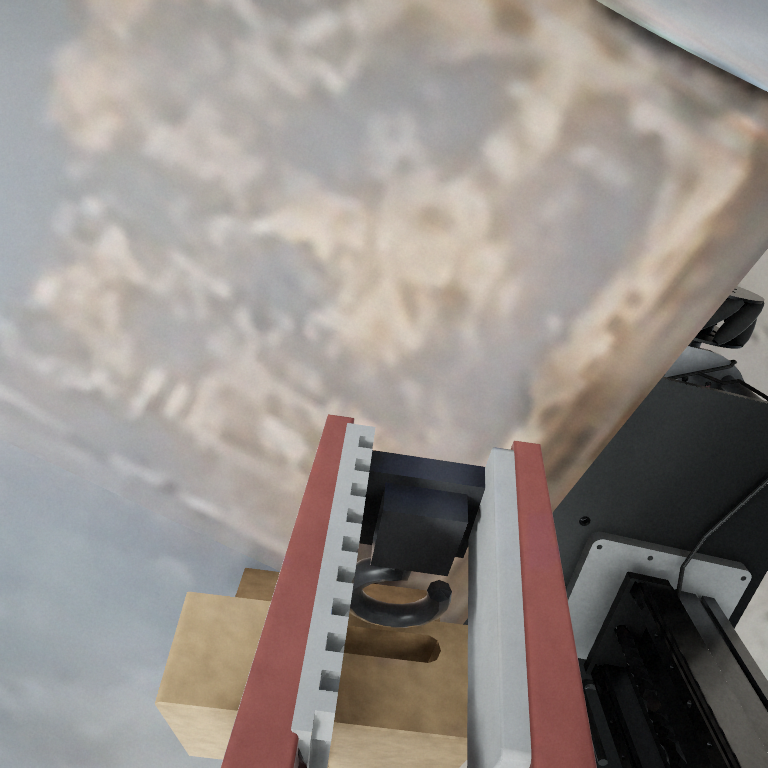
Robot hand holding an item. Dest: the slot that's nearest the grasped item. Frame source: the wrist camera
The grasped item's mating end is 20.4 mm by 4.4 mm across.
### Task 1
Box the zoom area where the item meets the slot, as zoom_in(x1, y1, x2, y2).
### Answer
zoom_in(270, 400, 530, 660)
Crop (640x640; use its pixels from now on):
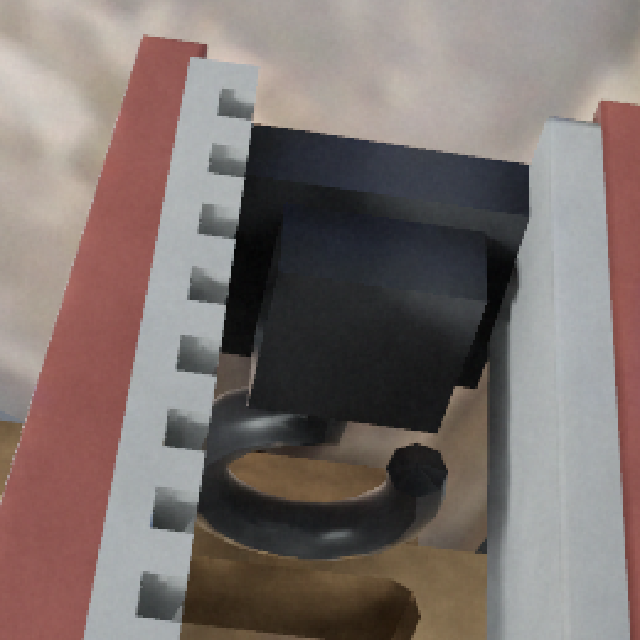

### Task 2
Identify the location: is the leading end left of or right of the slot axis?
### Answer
Left

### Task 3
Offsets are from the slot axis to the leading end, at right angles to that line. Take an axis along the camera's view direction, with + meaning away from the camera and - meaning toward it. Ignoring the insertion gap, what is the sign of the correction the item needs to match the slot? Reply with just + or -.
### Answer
-

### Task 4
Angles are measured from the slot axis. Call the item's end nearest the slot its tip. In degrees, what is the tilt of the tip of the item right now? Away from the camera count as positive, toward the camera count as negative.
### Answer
-8°

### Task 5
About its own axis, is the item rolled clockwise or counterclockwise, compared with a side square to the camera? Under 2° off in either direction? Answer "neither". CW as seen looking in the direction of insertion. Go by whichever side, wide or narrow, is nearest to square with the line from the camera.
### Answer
Counterclockwise

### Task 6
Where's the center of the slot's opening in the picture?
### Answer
[283, 600]

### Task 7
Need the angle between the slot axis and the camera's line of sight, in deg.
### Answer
19°

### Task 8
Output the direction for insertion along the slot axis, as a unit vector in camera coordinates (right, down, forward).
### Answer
[-0.09, 0.64, 0.77]

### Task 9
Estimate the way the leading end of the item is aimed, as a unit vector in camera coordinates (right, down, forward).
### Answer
[-0.14, 0.73, 0.67]

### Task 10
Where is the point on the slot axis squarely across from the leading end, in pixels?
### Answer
[286, 590]

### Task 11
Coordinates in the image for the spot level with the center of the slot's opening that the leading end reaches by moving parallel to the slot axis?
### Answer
[283, 554]

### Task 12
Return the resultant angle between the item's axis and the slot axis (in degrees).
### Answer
8°
